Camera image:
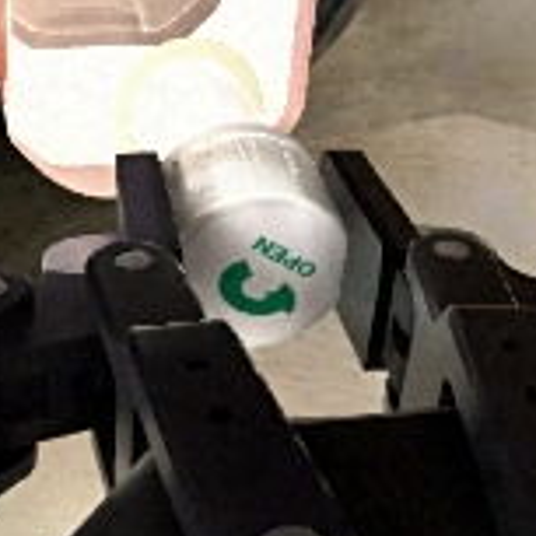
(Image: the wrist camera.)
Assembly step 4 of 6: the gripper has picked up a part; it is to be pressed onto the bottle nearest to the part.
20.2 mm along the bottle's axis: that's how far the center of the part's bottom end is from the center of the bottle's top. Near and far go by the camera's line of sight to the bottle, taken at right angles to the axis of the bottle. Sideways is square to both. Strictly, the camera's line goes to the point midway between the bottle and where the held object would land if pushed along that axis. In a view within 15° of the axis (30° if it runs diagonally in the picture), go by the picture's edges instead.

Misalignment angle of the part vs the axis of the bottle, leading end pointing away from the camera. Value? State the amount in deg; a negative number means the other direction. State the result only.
2

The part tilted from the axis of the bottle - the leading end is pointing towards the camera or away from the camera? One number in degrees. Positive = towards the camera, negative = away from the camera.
-2

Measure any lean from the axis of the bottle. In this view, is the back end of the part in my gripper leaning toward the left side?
Yes

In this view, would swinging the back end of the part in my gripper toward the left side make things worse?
Yes

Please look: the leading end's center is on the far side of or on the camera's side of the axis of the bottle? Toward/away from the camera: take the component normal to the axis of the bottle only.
Camera's side

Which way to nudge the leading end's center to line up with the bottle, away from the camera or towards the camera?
Away
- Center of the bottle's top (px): (213, 159)
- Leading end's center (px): (232, 200)
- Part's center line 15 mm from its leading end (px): (246, 247)
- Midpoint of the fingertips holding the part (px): (235, 204)
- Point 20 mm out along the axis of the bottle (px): (237, 213)
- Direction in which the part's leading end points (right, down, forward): [-0.03, -0.45, 0.89]
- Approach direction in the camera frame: [-0.11, -0.46, 0.88]
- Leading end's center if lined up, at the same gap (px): (238, 213)
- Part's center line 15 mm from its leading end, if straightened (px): (253, 247)
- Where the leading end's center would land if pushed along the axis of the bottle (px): (207, 146)
